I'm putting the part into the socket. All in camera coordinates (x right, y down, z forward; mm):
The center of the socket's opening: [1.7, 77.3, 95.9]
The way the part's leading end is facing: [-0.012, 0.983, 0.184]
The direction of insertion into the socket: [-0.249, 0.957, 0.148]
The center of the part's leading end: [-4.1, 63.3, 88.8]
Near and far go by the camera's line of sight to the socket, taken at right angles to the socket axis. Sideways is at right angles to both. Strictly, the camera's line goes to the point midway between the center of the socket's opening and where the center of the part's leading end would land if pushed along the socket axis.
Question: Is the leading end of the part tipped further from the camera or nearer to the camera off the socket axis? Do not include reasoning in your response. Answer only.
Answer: further
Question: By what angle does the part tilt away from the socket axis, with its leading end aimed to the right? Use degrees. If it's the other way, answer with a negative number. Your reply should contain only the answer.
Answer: +12.9
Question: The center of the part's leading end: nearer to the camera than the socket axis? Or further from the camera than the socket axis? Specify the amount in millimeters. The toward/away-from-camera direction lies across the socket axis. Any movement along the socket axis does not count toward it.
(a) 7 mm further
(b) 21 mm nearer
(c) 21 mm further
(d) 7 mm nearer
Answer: d
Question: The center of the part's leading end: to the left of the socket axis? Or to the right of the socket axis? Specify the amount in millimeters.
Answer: 8 mm left
